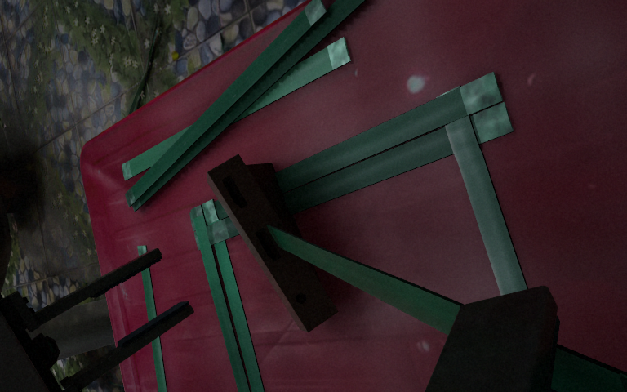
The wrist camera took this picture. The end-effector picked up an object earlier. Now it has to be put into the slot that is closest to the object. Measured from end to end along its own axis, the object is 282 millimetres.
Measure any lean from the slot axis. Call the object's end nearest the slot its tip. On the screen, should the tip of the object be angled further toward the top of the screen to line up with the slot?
No
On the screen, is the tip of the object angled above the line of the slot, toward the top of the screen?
Yes
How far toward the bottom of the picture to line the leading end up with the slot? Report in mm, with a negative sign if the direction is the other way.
5
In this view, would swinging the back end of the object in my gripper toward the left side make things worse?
No
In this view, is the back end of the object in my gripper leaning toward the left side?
No
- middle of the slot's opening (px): (267, 245)
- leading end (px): (273, 236)
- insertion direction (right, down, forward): [-0.16, 0.16, 0.97]
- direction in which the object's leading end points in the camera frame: [-0.29, -0.05, 0.96]
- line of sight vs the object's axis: 15°
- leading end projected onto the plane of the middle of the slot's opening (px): (273, 236)
